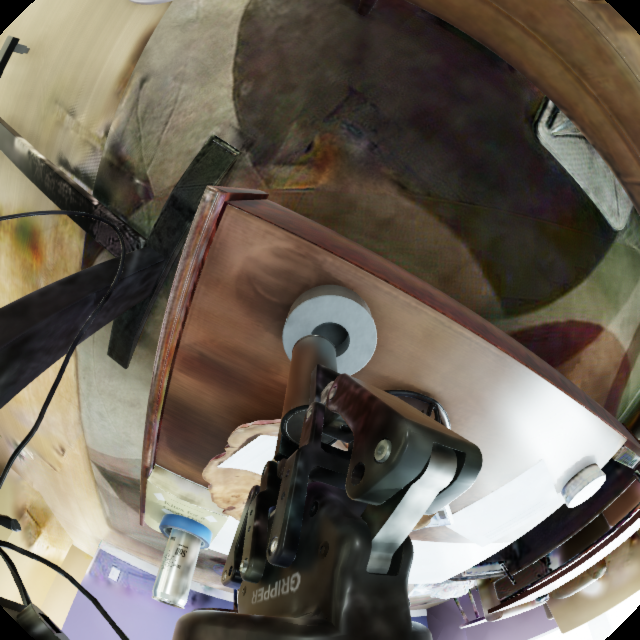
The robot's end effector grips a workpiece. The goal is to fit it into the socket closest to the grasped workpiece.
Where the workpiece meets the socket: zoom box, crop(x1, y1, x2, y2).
crop(260, 280, 370, 390)
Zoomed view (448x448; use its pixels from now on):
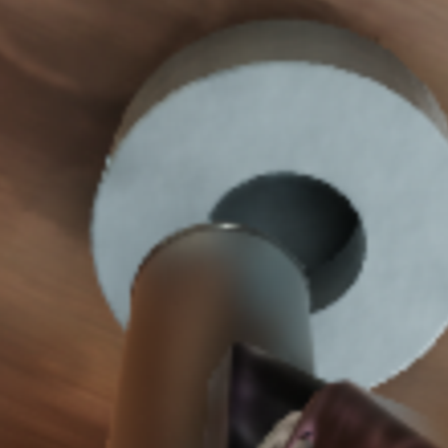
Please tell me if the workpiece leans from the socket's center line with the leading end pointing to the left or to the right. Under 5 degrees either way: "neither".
neither
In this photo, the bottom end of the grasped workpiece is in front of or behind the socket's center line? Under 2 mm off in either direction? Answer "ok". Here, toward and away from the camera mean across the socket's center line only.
In front
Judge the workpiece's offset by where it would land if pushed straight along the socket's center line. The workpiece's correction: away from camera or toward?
Away from the camera.
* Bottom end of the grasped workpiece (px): [220, 302]
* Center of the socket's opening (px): [284, 247]
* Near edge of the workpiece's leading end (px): [223, 220]
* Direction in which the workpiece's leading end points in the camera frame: [0.00, -0.38, 0.93]
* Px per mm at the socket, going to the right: 4.9
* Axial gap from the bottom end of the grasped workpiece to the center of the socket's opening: 28 mm
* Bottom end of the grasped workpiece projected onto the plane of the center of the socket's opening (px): [227, 233]
